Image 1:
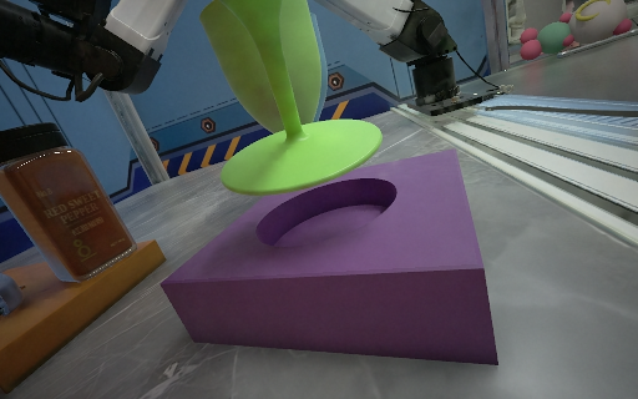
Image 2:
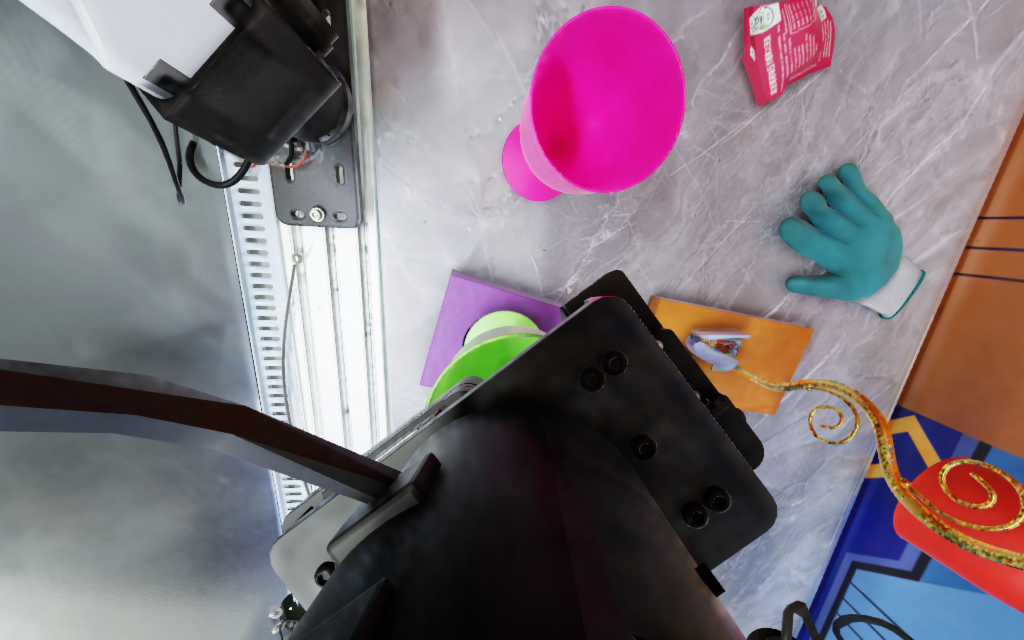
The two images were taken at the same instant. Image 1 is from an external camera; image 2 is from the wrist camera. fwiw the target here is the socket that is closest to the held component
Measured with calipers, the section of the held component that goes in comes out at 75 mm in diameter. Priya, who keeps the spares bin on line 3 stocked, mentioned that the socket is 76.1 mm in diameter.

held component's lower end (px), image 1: [300, 152]
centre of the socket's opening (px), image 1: [324, 206]
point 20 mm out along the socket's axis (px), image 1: [312, 171]
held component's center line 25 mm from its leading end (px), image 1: [284, 98]
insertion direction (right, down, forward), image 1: [0.30, 0.90, 0.32]
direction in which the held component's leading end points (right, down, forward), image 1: [0.23, 0.84, 0.49]
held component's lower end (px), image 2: [504, 351]
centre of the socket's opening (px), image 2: [499, 348]
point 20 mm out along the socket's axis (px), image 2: [501, 355]
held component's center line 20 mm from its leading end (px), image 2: [505, 355]
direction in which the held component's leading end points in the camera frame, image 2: [-0.06, -0.11, 0.99]
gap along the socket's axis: 32 mm
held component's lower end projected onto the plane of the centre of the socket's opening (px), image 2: [501, 339]
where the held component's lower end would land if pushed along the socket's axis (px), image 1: [321, 214]
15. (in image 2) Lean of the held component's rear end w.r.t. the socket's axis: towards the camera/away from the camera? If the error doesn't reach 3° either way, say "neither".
towards
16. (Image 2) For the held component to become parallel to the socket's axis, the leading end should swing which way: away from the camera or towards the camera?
towards
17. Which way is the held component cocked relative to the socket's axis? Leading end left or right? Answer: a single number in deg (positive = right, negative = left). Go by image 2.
1.3
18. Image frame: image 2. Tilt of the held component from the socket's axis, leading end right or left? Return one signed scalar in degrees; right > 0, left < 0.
1.3
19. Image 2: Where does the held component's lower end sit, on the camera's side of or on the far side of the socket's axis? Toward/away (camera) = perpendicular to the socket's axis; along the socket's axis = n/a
camera's side
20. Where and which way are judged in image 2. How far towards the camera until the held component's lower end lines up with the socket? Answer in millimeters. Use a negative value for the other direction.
-9
